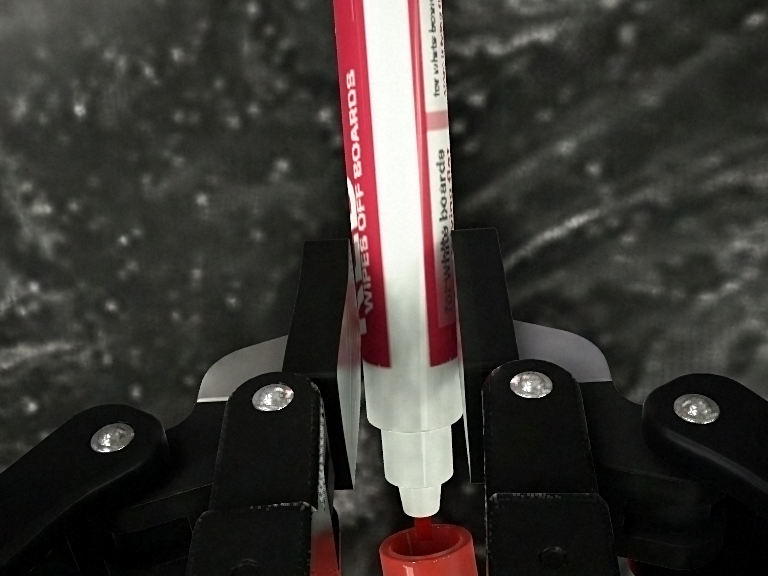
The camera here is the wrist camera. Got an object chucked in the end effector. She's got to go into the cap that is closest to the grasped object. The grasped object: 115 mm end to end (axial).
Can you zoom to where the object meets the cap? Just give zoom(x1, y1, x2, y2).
zoom(320, 346, 550, 576)
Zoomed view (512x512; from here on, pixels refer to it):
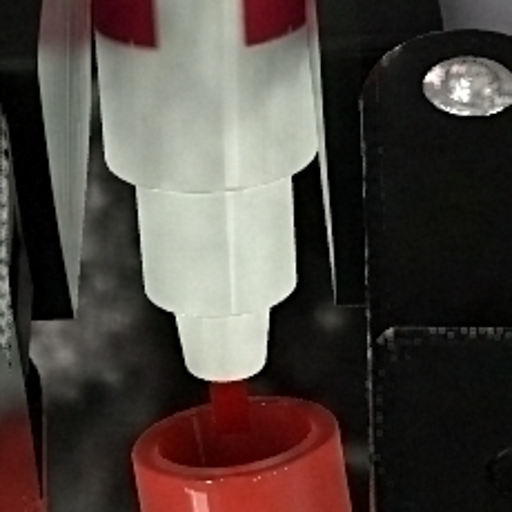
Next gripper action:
Swing the object's back end 5 deg to the left and 7 deg away from the viewer, pivoting on its leading end. Then push it straight in.
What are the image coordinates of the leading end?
(230, 425)
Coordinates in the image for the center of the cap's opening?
(234, 435)
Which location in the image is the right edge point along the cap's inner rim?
(311, 422)
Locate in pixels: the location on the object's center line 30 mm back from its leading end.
(207, 74)
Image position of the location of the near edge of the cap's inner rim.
(239, 465)
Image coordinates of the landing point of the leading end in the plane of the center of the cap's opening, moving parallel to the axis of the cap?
(233, 442)
